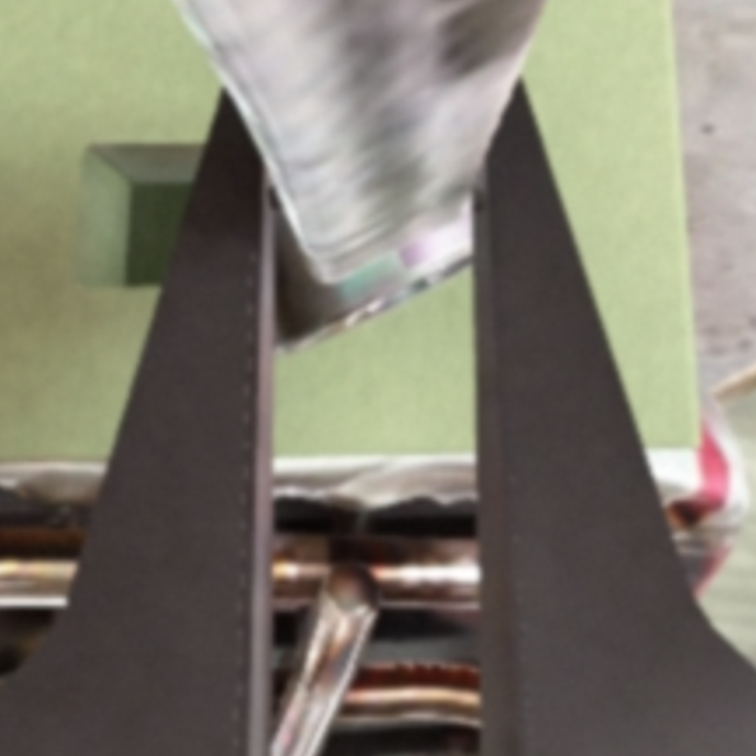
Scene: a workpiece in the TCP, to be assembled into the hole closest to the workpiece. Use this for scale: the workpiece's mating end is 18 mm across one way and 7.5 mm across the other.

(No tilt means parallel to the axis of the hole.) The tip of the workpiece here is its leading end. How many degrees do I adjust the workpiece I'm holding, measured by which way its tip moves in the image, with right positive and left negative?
-2°
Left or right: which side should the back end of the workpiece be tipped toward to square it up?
Right
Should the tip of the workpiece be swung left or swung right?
It should be swung left.
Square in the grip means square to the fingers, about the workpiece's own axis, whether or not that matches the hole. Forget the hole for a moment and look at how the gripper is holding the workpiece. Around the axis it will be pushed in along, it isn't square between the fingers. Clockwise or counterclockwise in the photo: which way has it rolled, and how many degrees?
counterclockwise, 24 degrees
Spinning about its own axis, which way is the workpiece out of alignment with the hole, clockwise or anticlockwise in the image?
It's out anticlockwise.
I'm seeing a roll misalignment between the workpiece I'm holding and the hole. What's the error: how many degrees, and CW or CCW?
25° CCW
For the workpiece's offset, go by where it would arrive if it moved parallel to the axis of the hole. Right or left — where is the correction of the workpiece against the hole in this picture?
Left
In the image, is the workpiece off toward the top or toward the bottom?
Bottom
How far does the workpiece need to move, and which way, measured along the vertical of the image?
4.1 mm toward the top
